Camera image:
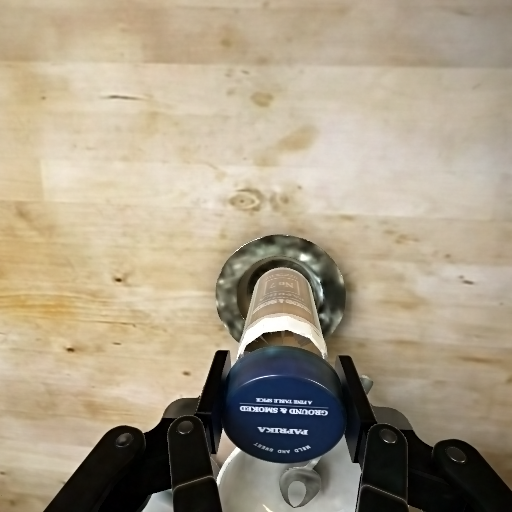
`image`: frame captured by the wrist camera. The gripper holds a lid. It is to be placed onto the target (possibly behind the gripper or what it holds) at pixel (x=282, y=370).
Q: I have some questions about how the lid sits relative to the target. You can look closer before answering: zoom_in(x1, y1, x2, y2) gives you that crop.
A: zoom_in(200, 310, 370, 480)
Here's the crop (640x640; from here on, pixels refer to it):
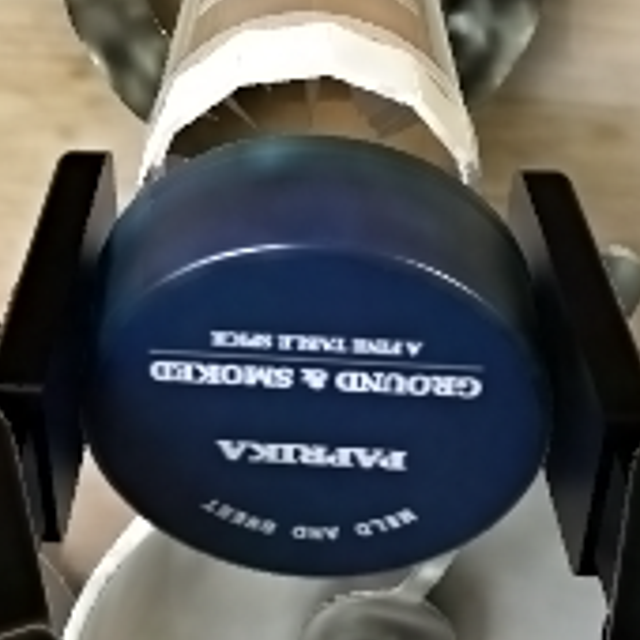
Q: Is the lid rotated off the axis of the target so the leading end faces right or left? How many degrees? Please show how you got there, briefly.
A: Leading end at (310, 308)
10 mm back along its center line: (311, 379)
If it were straight, that would be at (311, 367)
The difference has a component of 0.0 px right
At about 9.08 px/mm, that's 0.0 / 9.08 = 0.0 mm
Its rear end leans asin(0.0 / 10) = 0° that way
Answer: 0 degrees
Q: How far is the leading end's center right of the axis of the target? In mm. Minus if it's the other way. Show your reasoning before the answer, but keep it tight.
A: Leading end at (310, 308), target at (309, 226)
Gap along the axis ≈ 14.0 mm
Pushed straight on, it lands at (310, 238)
Its miss has a component of 0.7 px right
Scale that way ≈ 7.76 px/mm
Offset = 0.7 / 7.76 = 0.1 mm
Answer: 0.1
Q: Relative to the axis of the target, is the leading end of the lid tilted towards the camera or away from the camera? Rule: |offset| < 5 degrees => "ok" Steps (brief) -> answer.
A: Leading end at (310, 308)
10 mm back along its center line: (311, 379)
If it were straight, that would be at (311, 367)
The difference has a component of 13.4 px away from the camera
At about 7.77 px/mm, that's 13.4 / 7.77 = 1.7 mm
Its rear end leans asin(1.7 / 10) = 10° that way, so its leading end points towards the camera
Answer: Towards
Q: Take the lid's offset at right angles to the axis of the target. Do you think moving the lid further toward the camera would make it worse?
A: No
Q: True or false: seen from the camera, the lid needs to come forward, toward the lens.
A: True
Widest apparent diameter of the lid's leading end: 440 px
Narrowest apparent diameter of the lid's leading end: 326 px
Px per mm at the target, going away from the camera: 6.9
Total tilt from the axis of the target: 10 degrees
